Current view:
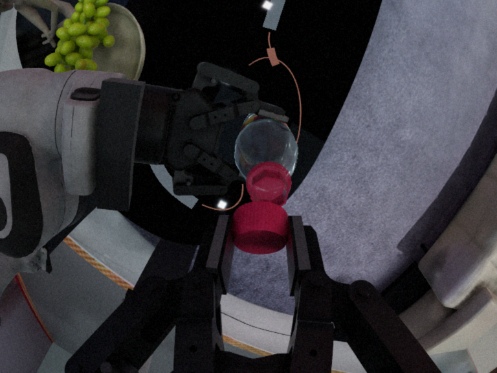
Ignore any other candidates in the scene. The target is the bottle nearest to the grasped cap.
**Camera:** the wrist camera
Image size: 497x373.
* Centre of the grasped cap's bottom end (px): (260, 217)
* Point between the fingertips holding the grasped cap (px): (260, 235)
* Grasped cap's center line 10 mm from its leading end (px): (260, 233)
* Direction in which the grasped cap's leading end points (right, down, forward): [0.05, -0.75, 0.66]
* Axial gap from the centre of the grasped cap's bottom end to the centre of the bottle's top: 21.4 mm
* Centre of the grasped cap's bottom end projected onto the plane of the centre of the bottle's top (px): (260, 199)
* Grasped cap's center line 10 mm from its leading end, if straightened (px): (260, 228)
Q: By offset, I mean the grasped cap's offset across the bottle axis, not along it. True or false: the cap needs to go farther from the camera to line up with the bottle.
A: False
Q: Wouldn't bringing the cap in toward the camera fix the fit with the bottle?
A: Yes
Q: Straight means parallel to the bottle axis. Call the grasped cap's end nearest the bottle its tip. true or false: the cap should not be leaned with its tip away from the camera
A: false
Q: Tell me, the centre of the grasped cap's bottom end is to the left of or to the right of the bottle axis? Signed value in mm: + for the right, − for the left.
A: -5.5
